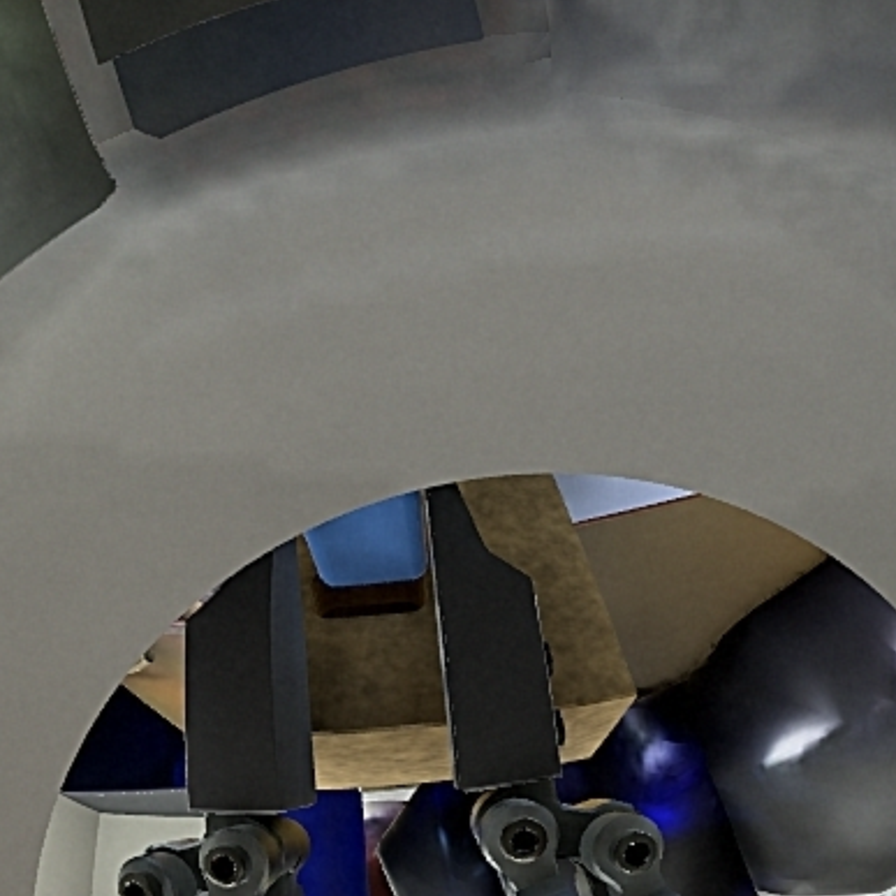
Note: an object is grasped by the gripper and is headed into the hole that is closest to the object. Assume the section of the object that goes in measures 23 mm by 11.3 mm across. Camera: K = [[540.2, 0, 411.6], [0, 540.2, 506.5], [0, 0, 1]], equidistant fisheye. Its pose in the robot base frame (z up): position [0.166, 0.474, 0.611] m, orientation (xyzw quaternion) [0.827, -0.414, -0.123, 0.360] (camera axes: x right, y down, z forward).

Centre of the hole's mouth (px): [368, 590]
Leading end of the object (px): [375, 568]
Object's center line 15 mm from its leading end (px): [365, 524]
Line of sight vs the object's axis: 36 deg
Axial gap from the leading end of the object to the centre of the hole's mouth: 1.6 mm
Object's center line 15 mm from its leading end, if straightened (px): [370, 520]
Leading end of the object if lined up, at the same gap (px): [367, 585]
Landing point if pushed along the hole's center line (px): [376, 573]

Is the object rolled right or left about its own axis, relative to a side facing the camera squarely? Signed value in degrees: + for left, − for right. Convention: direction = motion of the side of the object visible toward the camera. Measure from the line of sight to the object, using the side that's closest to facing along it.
8

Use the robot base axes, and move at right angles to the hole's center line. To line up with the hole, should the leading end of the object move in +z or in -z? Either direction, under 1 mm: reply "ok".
+z

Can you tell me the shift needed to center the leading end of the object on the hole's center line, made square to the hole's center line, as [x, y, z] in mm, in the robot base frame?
[-1.3, 1.5, 4.5]

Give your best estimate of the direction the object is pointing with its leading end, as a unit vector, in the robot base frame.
[-0.72, -0.69, -0.06]

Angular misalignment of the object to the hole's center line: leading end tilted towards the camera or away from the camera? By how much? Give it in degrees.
Away, 3 deg

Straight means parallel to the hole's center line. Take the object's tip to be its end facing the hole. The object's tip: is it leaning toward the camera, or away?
away

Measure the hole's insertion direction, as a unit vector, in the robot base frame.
[-0.77, -0.64, 0.00]

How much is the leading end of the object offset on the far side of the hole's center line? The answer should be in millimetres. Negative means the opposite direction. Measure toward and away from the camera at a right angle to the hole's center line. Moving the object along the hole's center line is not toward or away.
4.4
